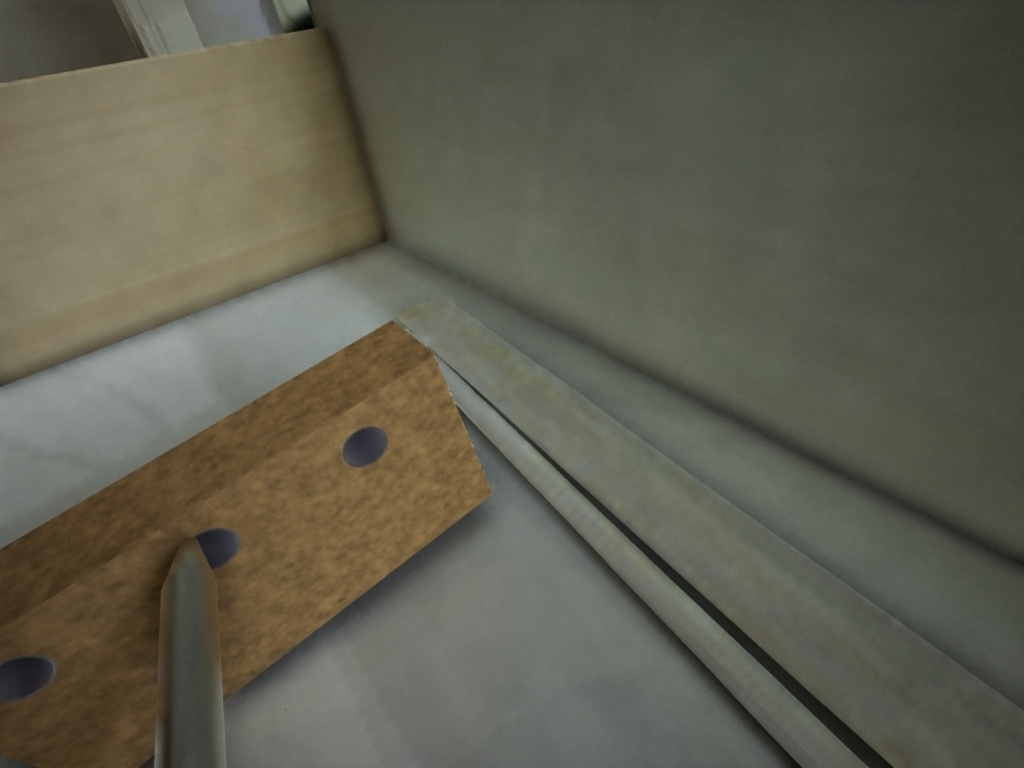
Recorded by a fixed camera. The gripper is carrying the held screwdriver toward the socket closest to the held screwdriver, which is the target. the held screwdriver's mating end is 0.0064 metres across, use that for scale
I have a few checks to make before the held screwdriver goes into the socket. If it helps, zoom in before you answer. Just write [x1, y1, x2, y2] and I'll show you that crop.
[0, 418, 350, 768]
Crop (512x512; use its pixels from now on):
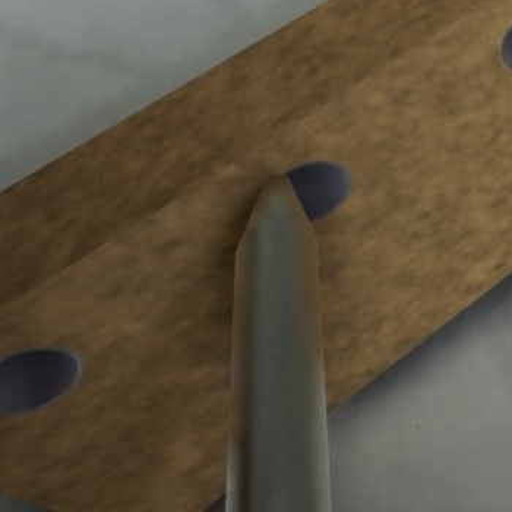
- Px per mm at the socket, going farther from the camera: 7.2
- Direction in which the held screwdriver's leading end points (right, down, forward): [-0.44, -0.55, 0.71]
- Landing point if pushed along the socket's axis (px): (274, 173)
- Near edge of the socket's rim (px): (301, 167)
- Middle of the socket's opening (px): (309, 193)
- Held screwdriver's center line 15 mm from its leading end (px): (278, 315)
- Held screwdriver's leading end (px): (276, 181)

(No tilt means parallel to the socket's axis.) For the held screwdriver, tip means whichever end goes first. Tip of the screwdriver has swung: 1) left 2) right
2

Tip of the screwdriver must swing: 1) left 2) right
1
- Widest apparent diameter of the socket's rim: 83 px
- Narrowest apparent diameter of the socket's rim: 52 px

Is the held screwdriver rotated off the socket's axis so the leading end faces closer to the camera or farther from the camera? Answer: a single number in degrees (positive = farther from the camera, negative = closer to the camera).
-7

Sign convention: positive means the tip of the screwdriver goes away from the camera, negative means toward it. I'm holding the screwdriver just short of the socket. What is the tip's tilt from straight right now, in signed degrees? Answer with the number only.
-7
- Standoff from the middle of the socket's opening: 0.0012 m

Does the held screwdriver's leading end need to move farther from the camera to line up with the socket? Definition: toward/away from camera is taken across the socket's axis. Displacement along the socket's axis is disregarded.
Yes
